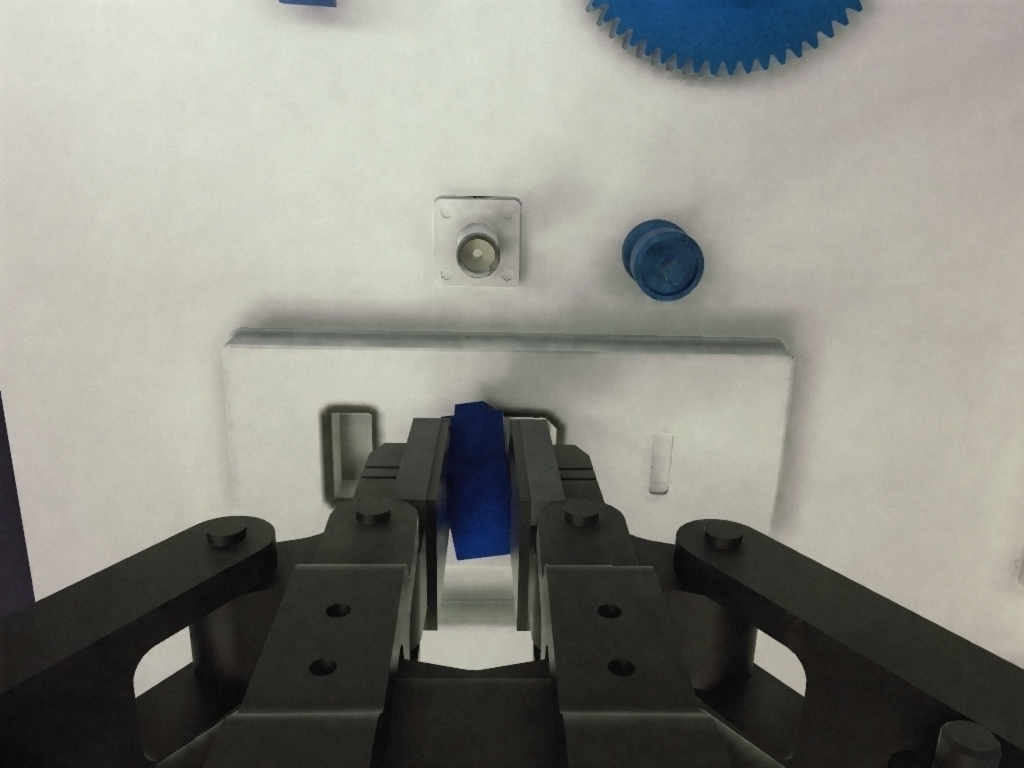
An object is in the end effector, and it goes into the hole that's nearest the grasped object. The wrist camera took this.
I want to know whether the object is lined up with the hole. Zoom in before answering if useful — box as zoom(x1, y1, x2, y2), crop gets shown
zoom(300, 280, 600, 580)
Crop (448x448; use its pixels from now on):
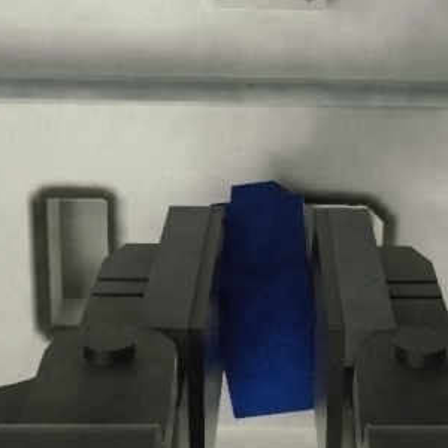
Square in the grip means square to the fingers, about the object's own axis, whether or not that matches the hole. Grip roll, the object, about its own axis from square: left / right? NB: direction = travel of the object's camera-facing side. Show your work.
Across its leading end, its midline runs from [240, 238] to [297, 230]
Square in the fingers, that would run from [240, 234] to [297, 234]
So it's rolled about 9° left
=> Left
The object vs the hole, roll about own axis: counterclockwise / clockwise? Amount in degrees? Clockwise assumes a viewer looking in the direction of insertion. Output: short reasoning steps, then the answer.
Across its leading end, its midline runs from [240, 238] to [297, 230]
Matched to the hole, that would run from [240, 234] to [297, 234]
So it's rolled about 10° counterclockwise
=> Counterclockwise, 10°
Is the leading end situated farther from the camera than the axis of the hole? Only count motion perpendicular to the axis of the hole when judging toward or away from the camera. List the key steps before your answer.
Leading end at [269, 234], hole at [341, 271]
Gap along the axis ≈ 3.3 mm
Pushed straight in, it lands at [269, 225]
Its miss has a component of 49.9 px closer to the camera
Scale that way ≈ 6.58 px/mm
Offset = 49.9 / 6.58 = 7.6 mm
=> No
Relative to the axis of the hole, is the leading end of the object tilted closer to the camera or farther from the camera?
Closer
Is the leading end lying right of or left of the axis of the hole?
Left
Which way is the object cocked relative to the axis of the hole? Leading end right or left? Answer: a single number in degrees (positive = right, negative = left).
0
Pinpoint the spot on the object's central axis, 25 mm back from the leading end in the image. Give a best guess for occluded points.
[270, 341]
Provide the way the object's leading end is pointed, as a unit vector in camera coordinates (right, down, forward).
[-0.04, -0.46, 0.89]
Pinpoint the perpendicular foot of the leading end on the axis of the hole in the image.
[342, 280]
